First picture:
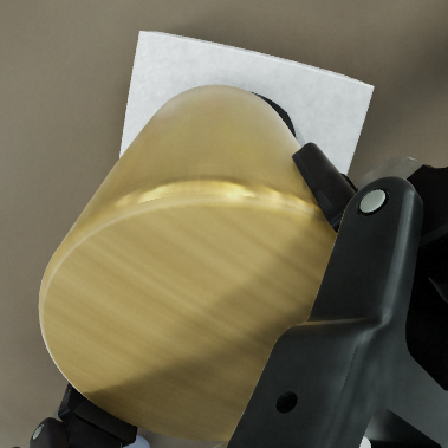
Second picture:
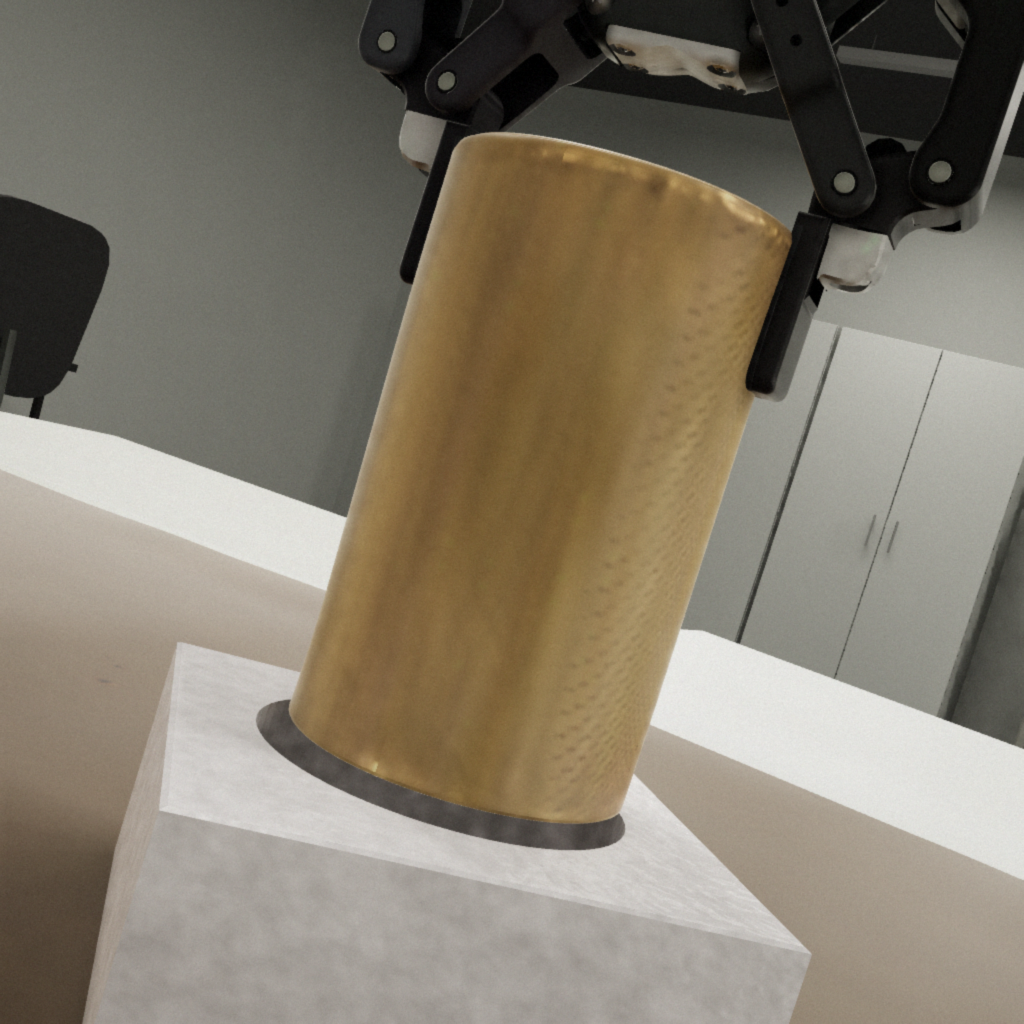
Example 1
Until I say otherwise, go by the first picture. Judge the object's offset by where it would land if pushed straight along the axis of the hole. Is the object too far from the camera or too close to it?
Too close to the camera, by 5.3 mm.
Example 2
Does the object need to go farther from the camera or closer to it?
Farther from the camera, by 5.3 mm.
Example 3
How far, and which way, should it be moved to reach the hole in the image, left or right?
6.3 mm right
